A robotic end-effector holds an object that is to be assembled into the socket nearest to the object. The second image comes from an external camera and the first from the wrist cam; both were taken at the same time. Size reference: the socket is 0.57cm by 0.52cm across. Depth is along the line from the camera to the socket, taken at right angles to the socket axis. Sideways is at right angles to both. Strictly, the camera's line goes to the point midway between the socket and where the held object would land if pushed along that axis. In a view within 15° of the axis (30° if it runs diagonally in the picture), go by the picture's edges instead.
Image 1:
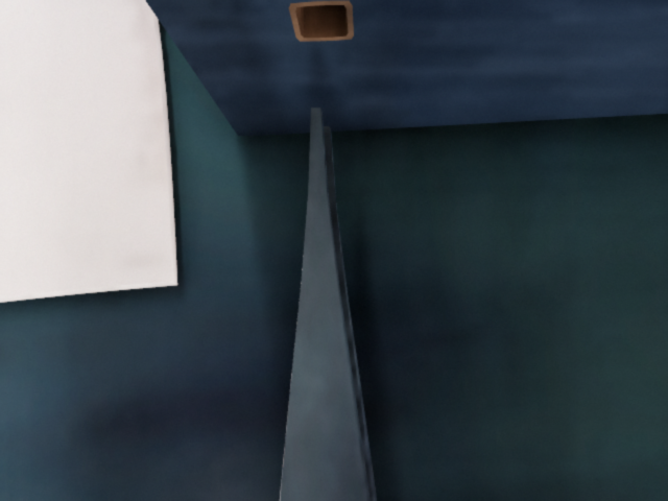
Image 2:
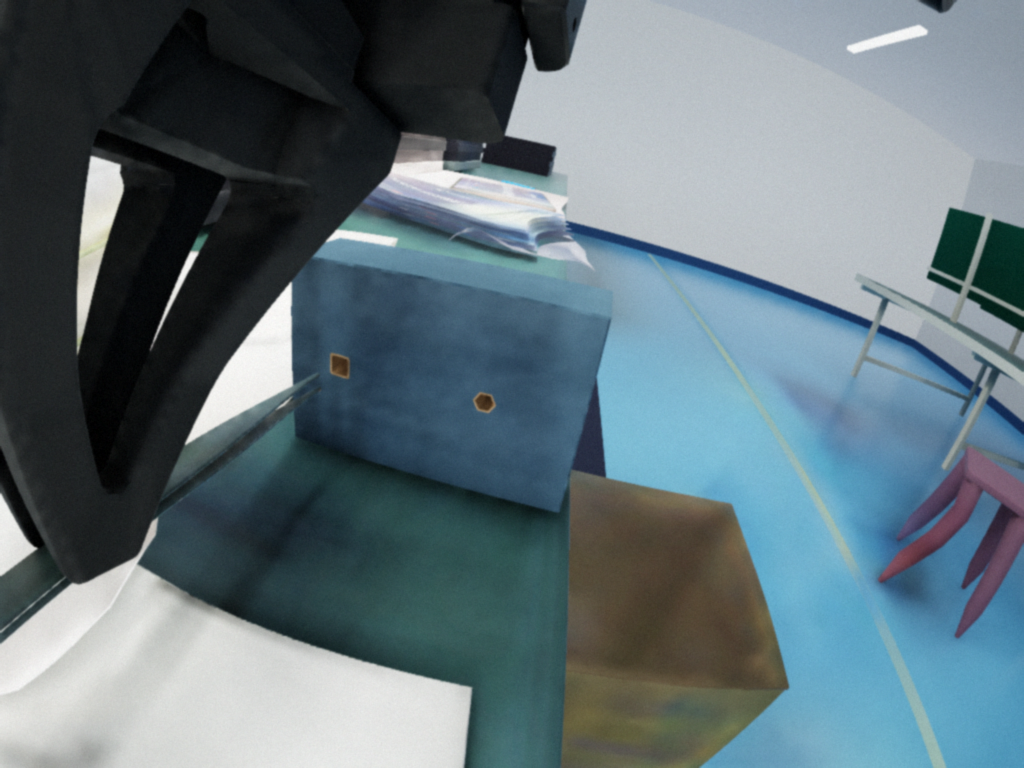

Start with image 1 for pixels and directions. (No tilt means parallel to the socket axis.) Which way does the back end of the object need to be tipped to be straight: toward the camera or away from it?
The back end needs to be tipped away from the camera.
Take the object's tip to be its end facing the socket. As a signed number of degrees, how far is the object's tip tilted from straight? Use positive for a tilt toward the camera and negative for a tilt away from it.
-5°
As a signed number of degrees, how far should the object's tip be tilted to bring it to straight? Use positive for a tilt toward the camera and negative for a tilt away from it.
+5°
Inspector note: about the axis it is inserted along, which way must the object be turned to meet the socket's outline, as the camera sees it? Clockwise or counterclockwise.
clockwise
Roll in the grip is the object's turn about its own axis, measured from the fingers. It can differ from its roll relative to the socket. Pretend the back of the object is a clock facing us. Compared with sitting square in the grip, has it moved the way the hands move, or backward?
It has moved backward, 10°.
